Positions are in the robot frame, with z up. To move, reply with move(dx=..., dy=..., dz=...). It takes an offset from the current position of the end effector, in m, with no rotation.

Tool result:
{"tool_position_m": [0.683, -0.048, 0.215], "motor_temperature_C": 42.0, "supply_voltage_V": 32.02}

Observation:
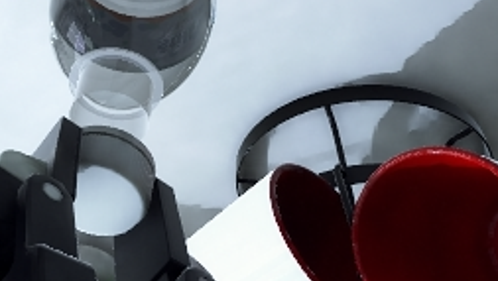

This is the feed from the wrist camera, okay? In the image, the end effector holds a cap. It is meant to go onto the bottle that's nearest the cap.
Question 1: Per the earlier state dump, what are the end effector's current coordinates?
[0.683, -0.048, 0.215]

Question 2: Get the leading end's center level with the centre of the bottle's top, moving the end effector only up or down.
move(dx=0.000, dy=0.000, dz=-0.029)

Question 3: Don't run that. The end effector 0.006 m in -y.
move(dx=0.000, dy=-0.006, dz=0.000)

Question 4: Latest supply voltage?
32.02 V
